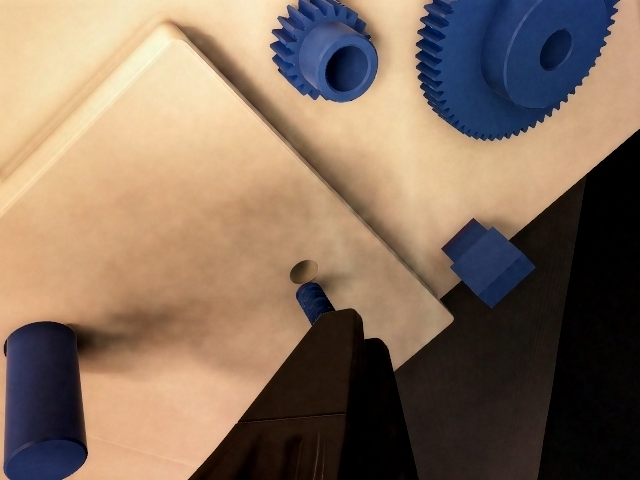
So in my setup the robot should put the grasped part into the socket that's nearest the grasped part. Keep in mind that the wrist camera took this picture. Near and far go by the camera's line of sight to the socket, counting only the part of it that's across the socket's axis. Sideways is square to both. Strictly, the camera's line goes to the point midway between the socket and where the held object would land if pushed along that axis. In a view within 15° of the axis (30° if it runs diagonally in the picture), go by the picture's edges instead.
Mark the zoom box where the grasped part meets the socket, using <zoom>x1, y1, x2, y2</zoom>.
<zoom>270, 240, 370, 340</zoom>
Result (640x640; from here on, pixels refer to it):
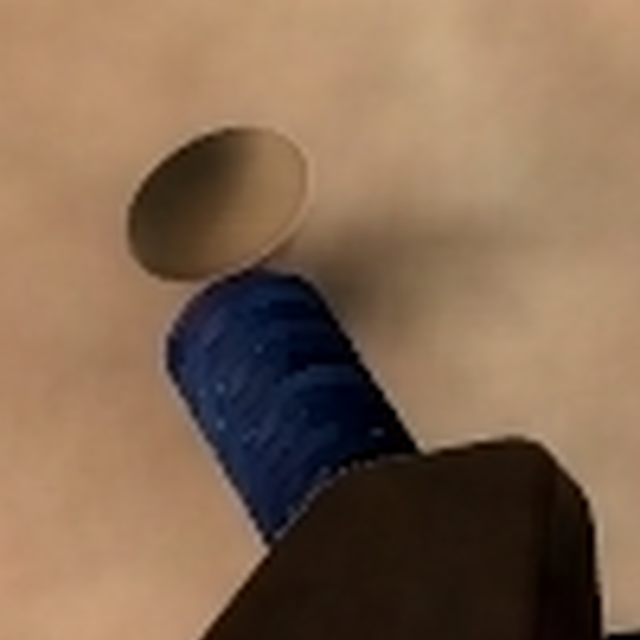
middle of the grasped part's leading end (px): [244, 334]
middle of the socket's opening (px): [220, 207]
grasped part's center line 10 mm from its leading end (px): [319, 459]
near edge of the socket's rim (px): [184, 148]
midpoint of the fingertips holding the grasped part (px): [508, 549]
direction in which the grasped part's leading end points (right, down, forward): [-0.36, -0.49, 0.80]
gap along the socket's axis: 2 mm
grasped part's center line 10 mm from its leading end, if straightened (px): [327, 474]
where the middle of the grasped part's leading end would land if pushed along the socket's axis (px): [228, 309]
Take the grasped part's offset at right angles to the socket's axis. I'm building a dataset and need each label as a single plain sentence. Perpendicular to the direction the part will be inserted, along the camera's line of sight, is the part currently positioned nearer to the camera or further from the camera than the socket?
It is positioned further from the camera.
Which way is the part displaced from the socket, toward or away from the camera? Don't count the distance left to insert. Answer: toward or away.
away
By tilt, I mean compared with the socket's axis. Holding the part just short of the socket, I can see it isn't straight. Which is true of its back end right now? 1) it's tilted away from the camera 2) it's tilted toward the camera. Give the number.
2
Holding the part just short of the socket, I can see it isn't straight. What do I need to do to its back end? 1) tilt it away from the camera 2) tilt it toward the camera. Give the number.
1
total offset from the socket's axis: 7 mm
